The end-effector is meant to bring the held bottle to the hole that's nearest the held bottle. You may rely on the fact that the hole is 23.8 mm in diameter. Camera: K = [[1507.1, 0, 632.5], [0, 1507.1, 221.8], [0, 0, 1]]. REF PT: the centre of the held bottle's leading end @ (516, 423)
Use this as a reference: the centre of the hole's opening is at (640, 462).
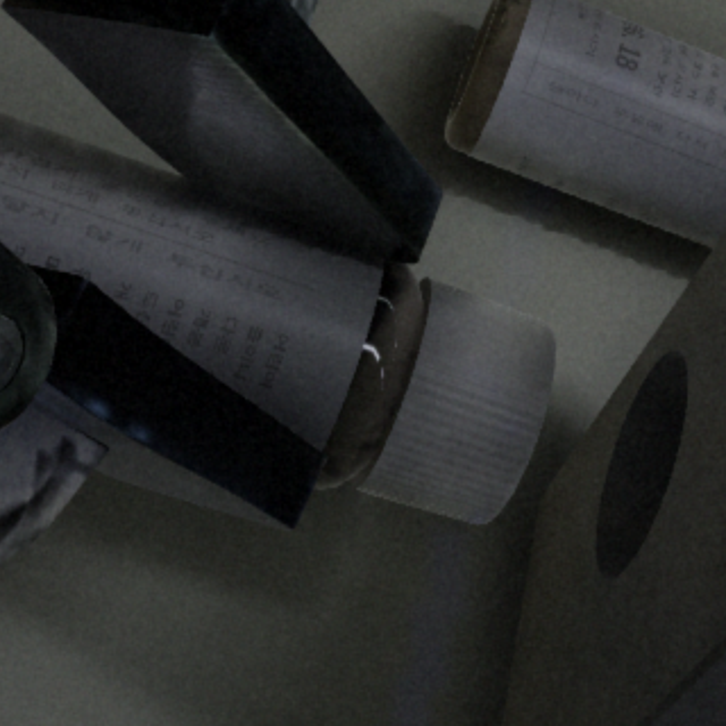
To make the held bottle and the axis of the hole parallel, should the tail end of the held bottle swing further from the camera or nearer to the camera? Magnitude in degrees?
further, 4°
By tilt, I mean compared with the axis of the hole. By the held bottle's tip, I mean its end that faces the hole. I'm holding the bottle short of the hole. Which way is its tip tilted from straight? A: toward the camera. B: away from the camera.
B
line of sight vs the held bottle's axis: 76°
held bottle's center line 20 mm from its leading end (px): (324, 360)
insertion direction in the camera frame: [0.92, 0.33, 0.21]
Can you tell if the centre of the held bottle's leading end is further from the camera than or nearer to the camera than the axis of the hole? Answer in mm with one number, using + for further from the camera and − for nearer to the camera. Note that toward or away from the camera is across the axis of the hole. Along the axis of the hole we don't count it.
0.1
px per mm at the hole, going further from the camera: 2.6
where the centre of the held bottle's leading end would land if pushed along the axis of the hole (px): (639, 463)
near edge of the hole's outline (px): (672, 473)
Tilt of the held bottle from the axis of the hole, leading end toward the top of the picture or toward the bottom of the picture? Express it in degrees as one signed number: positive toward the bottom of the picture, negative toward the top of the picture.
0
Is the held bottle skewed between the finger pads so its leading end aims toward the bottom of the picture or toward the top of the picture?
up
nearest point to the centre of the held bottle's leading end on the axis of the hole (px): (516, 423)
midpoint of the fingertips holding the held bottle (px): (281, 336)
